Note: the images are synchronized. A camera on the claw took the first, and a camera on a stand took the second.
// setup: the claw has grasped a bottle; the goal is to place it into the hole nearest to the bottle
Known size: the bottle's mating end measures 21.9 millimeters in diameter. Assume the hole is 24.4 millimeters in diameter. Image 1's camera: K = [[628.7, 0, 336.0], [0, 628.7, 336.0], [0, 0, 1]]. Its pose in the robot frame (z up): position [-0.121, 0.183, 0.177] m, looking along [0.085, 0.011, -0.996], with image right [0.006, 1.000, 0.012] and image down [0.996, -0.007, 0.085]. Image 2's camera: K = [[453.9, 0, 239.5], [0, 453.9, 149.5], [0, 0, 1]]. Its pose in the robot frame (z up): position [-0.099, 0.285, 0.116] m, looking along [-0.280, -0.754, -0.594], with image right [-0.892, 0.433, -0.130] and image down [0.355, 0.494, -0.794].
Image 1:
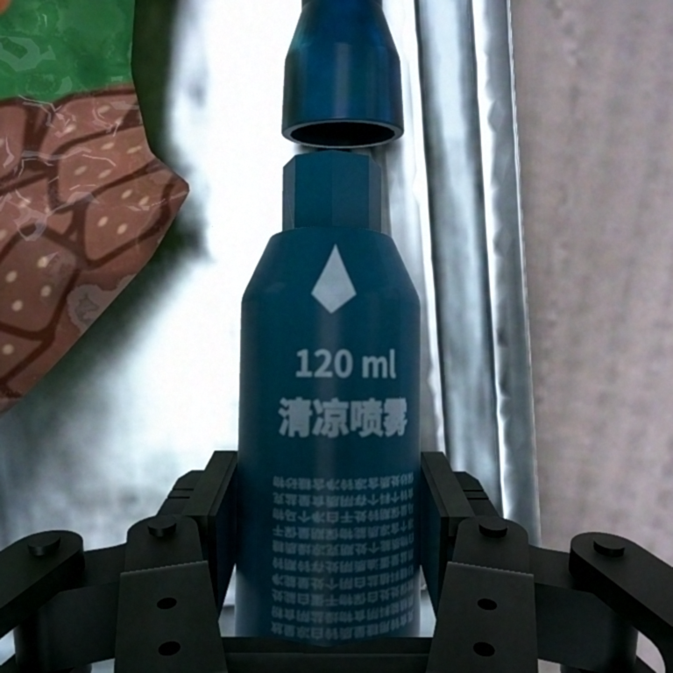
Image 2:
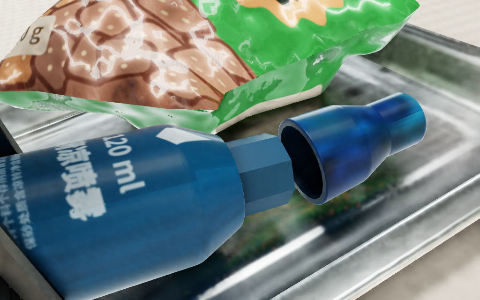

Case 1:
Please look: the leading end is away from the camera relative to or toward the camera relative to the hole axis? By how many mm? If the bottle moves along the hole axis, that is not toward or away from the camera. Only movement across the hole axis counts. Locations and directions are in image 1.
0 mm
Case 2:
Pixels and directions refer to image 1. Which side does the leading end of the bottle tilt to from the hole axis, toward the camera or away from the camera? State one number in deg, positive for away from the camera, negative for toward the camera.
9
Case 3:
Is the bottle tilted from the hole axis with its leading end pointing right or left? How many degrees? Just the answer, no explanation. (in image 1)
Right, 1°
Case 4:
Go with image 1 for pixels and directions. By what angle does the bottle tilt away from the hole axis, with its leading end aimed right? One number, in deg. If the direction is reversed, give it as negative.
1
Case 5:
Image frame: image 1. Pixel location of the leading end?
(332, 167)
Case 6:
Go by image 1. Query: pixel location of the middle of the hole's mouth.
(342, 135)
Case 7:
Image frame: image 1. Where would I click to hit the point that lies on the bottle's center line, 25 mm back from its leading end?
(330, 270)
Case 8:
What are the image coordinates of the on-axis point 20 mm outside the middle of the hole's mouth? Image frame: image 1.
(343, 220)
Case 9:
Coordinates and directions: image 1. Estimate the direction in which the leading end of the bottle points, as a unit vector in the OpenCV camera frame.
[0.01, -1.00, 0.07]
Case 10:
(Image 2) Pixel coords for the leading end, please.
(276, 167)
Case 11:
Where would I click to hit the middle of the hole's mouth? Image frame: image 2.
(300, 162)
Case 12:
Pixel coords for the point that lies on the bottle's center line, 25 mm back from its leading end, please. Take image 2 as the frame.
(202, 187)
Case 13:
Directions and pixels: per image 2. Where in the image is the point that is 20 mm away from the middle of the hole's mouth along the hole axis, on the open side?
(244, 186)
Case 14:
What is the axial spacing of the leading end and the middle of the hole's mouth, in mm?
7 mm
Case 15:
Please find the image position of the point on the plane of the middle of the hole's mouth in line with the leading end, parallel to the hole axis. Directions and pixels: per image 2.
(296, 159)
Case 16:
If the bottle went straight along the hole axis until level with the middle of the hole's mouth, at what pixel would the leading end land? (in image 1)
(331, 135)
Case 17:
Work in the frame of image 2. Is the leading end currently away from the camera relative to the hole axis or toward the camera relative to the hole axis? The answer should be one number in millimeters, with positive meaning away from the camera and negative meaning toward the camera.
2
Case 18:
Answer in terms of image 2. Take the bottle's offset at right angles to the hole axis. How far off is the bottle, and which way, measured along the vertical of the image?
1 mm toward the top
